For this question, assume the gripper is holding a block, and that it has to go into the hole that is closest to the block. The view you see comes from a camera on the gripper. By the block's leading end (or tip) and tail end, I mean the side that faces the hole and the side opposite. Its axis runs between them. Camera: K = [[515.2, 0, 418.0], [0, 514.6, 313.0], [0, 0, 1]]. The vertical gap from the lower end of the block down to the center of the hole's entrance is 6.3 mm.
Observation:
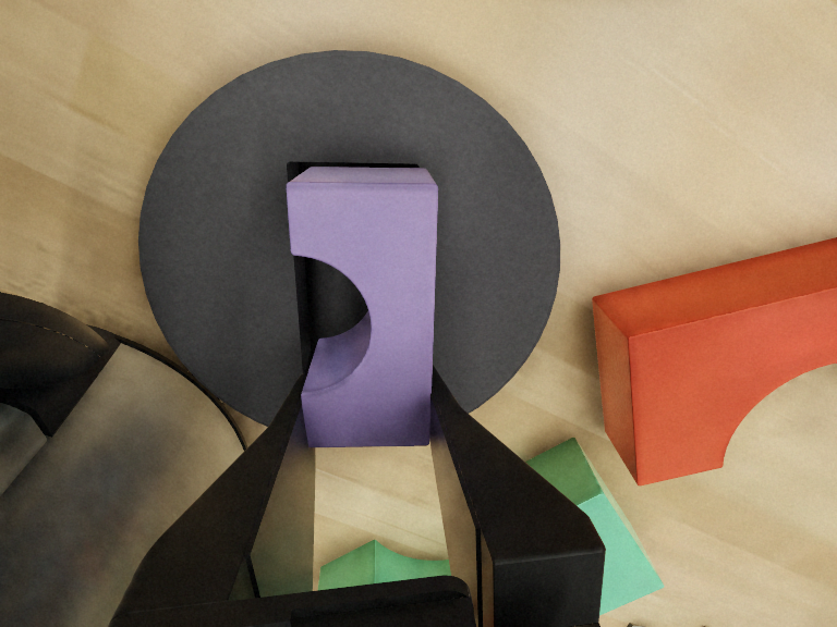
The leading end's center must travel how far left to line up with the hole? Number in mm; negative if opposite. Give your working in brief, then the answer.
Leading end at x=370, y=284, hole at x=356, y=282
Gap along the axis ≈ 6.3 mm
Pushed straight in, it lands at x=370, y=277
Its miss has a component of 13.9 px right
Scale that way ≈ 2.96 px/mm
Offset = 13.9 / 2.96 = 4.7 mm
=> 4.7
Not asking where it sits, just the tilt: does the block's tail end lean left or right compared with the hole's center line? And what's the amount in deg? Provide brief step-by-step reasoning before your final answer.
Leading end at x=370, y=284
30 mm back along its center line: x=366, y=318
If it were straight, that would be at x=368, y=326
The difference has a component of 2.3 px left
At about 3.64 px/mm, that's 2.3 / 3.64 = 0.6 mm
Its tail end leans asin(0.6 / 30) = 1° that way, so its leading end points right
=> Left, 1°
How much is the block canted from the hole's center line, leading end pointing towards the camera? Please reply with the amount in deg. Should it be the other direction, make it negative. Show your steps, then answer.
If it were straight, the block would be seen about 23° from end-on
It's seen about 18° from end-on
Its tail end leans 23 - 18 = 5° closer to the camera, so its leading end points farther from the camera
=> -5
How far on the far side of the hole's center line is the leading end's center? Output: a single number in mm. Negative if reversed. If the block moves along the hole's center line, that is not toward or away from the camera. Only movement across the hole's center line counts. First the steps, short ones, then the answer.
Leading end at x=370, y=284, hole at x=356, y=282
Gap along the axis ≈ 6.3 mm
Pushed straight in, it lands at x=370, y=277
Its miss has a component of 6.2 px closer to the camera
Scale that way ≈ 2.72 px/mm
Offset = 6.2 / 2.72 = 2.3 mm
=> -2.3
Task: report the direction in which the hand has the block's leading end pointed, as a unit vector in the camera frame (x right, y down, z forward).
[-0.05, -0.36, 0.93]
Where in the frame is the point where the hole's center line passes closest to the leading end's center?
x=355, y=289
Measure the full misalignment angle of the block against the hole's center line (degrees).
4°
